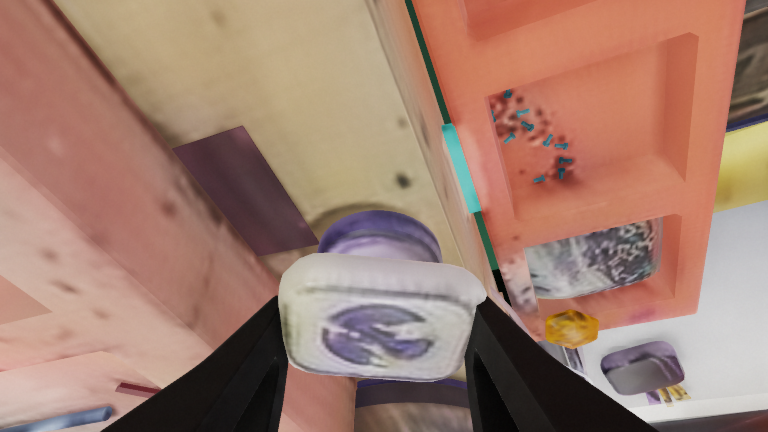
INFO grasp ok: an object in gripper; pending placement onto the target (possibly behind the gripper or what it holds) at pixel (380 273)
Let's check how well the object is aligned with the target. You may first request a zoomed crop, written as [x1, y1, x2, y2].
[170, 80, 500, 410]
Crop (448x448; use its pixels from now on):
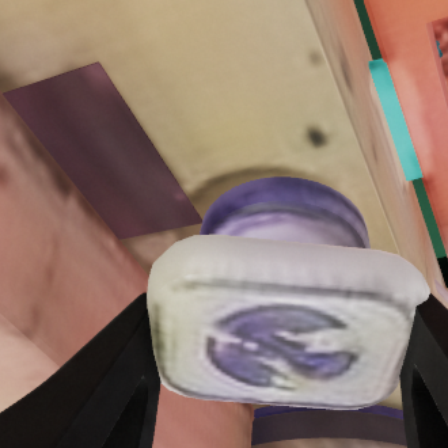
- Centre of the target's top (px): x=285, y=262
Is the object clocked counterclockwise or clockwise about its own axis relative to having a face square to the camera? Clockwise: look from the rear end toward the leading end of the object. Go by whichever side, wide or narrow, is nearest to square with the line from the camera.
Clockwise
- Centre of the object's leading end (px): x=284, y=304
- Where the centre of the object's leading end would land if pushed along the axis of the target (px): x=284, y=250
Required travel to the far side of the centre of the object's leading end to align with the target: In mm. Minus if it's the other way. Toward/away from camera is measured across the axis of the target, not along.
+4
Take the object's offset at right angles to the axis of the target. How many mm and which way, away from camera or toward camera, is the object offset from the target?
4 mm toward the camera.
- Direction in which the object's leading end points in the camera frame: [0.01, -0.67, 0.74]
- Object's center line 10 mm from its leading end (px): x=283, y=351
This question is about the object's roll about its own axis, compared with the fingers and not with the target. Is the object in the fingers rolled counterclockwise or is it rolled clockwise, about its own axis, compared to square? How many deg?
7.0° clockwise
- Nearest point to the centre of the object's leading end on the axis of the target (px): x=284, y=316
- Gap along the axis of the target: 13 mm
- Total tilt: 1.5°
